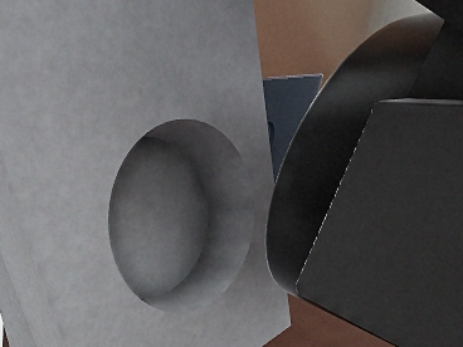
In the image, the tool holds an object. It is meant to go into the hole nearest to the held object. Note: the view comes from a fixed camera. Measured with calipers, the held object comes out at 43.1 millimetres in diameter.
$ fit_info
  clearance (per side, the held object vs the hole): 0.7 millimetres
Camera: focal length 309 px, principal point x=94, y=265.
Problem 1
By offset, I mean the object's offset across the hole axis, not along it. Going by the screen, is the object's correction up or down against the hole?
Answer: The correction is down on the screen.
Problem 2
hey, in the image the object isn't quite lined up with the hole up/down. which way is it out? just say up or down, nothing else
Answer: up
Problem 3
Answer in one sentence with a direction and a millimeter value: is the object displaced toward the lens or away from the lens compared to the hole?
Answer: It is displaced 10 mm away from the lens.
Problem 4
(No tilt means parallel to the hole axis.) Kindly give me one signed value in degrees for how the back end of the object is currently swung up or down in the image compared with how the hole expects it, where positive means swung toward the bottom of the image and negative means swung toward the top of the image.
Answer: +17.0°
